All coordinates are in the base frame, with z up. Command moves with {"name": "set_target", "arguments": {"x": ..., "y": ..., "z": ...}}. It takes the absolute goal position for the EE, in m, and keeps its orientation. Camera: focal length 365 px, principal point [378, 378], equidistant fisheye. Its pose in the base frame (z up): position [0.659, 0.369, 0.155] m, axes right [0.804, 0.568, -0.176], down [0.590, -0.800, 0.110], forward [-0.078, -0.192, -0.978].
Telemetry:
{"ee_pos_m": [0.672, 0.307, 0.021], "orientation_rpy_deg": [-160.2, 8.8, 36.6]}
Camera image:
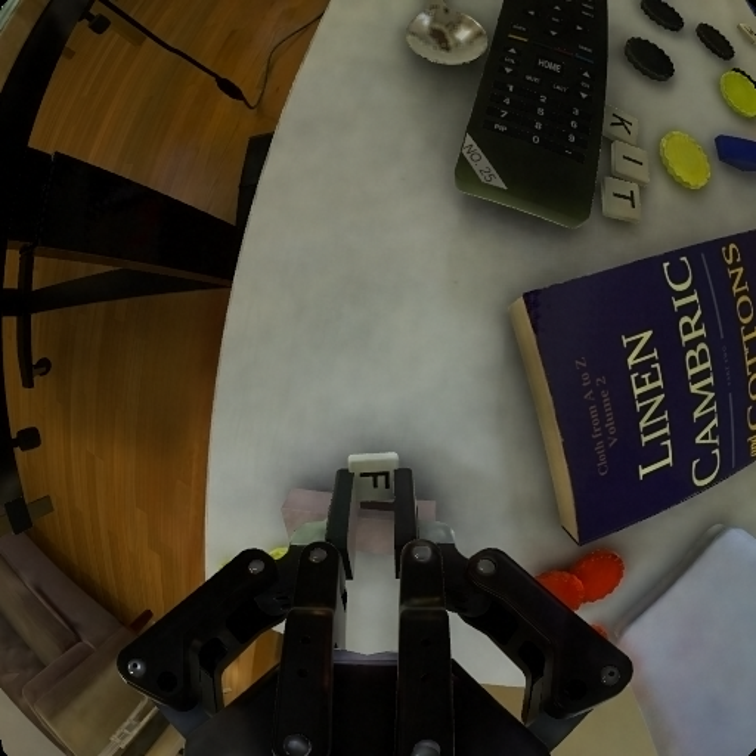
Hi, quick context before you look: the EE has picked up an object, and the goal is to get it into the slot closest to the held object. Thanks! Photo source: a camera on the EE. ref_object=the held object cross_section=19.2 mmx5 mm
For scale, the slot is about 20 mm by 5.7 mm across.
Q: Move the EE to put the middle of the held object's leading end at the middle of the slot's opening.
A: {"name": "set_target", "arguments": {"x": 0.677, "y": 0.302, "z": 0.012}}

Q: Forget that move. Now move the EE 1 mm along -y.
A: {"name": "set_target", "arguments": {"x": 0.672, "y": 0.306, "z": 0.021}}
